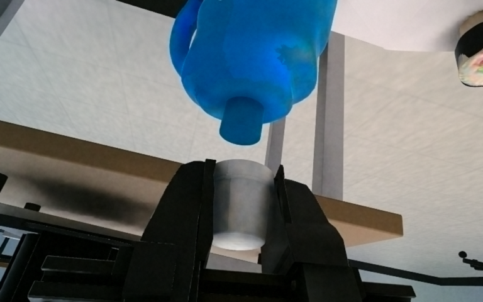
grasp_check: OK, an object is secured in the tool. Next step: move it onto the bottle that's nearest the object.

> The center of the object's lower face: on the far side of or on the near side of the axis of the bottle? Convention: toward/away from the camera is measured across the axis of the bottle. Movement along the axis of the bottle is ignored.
Far side

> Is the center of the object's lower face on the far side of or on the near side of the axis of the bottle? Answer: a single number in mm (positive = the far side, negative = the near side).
6

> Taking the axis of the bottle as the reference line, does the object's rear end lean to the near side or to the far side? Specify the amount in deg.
Near side, 8.8°

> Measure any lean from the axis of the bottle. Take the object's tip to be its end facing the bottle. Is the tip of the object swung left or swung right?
It's swung left.

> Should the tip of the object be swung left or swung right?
It should be swung right.

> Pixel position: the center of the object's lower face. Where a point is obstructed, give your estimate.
(240, 176)

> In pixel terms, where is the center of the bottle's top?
(239, 136)

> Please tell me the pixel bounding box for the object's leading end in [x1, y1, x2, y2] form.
[206, 158, 274, 192]

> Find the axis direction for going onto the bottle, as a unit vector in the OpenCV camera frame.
[0.15, -0.89, 0.43]

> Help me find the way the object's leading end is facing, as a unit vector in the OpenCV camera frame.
[0.05, -0.83, 0.56]

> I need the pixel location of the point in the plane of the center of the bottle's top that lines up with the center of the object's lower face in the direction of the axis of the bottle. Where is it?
(245, 144)

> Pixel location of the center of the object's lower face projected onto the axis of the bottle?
(233, 169)

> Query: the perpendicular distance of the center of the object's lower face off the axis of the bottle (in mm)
6 mm
